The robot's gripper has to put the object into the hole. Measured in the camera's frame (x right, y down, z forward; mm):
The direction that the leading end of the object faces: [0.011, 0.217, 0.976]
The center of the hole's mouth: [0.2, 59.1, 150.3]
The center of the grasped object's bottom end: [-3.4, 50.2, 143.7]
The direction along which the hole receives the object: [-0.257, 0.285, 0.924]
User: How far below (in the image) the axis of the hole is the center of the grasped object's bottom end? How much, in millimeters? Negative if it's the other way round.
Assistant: -6.5

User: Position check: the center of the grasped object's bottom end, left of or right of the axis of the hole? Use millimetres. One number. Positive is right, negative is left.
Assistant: -5.7

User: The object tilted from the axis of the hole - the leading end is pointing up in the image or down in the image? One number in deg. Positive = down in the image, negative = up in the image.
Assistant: -4.6

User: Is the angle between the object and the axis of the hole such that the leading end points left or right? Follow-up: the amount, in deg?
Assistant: 15.4 degrees right
